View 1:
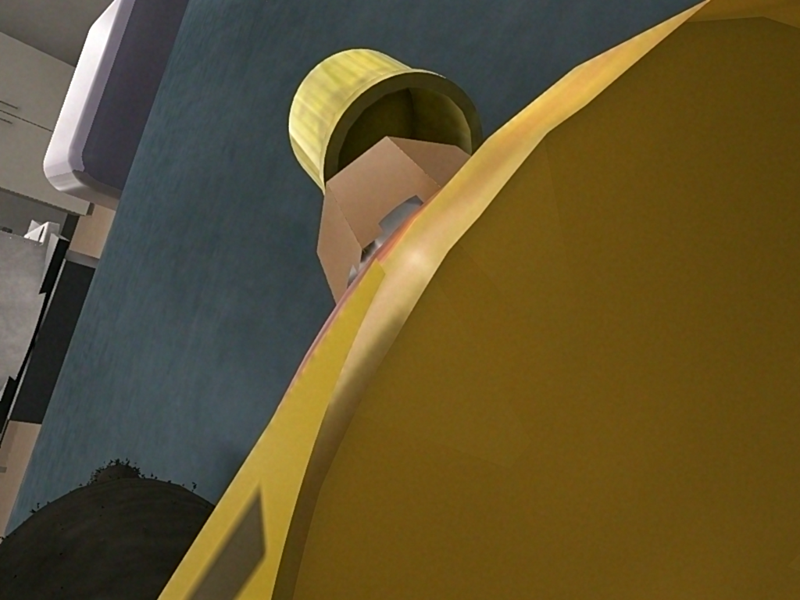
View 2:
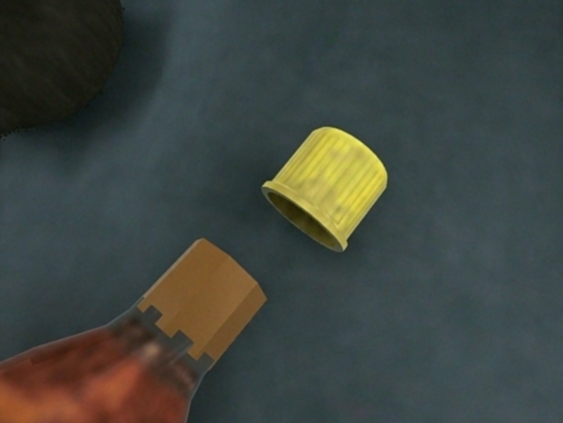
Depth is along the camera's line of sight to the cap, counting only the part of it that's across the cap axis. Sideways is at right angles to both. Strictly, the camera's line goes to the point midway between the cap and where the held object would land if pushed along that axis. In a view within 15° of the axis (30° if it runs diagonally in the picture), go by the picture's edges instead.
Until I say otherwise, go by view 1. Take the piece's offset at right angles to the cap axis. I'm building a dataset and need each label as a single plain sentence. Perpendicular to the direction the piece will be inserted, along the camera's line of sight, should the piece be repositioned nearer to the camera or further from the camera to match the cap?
It should be repositioned further from the camera.

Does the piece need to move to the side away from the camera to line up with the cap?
Yes

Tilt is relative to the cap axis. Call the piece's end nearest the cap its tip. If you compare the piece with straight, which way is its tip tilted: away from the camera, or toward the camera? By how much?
Away from the camera, 12 degrees
